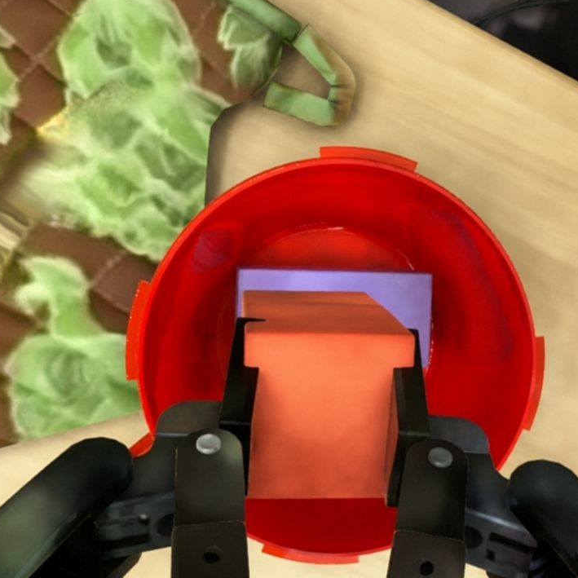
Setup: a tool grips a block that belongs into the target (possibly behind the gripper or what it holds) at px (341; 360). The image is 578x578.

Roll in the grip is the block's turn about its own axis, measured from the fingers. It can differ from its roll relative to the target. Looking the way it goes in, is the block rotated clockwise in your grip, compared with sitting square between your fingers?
No
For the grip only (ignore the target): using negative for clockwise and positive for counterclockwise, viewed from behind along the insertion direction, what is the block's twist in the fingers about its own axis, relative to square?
2°
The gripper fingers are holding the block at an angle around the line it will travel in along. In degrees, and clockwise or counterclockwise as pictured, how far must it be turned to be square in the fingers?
2 degrees, clockwise
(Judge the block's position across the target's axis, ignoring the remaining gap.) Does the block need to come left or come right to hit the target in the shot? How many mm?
Right, 15 mm
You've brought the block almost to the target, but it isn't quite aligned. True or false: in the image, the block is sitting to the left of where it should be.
True
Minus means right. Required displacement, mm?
-15 mm
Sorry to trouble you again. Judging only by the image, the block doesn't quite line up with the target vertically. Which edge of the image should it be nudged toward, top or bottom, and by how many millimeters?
Bottom, 8 mm
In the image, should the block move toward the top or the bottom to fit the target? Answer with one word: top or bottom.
bottom
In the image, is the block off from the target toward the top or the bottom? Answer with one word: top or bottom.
top
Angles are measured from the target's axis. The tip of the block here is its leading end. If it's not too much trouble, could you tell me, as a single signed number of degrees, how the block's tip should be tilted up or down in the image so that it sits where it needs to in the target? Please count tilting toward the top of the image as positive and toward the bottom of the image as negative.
-4°
